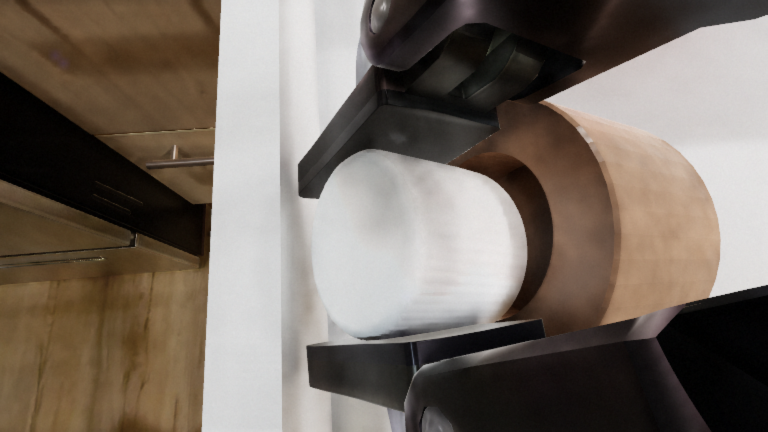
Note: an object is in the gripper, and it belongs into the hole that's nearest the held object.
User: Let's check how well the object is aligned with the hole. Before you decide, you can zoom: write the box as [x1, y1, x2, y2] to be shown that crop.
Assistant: [190, 0, 590, 400]
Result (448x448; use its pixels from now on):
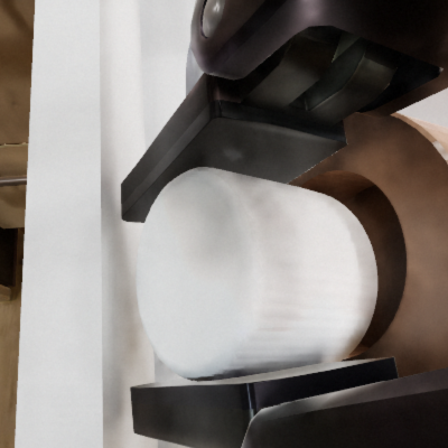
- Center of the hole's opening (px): (323, 263)
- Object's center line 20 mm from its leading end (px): (201, 277)
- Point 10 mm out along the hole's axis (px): (276, 261)
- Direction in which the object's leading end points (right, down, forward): [0.80, 0.07, 0.60]
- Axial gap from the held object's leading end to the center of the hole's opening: 3.5 mm
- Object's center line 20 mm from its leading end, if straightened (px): (191, 277)
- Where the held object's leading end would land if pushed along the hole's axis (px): (311, 279)

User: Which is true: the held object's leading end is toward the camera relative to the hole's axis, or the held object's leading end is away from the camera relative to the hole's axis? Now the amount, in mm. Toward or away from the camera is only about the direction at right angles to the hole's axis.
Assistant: Away, 3.0 mm

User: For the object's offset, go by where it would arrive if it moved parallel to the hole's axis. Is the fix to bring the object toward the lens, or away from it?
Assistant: Toward the lens, 3.0 mm.

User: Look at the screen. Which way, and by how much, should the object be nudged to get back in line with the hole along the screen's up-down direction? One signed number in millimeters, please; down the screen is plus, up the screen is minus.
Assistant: -2.9 mm

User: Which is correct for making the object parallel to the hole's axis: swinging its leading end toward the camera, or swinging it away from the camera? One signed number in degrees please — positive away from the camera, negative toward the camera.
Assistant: -8

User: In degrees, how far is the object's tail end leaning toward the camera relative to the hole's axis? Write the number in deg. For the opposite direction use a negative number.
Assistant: 8

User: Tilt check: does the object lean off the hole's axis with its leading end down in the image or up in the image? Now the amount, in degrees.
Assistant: 0 degrees
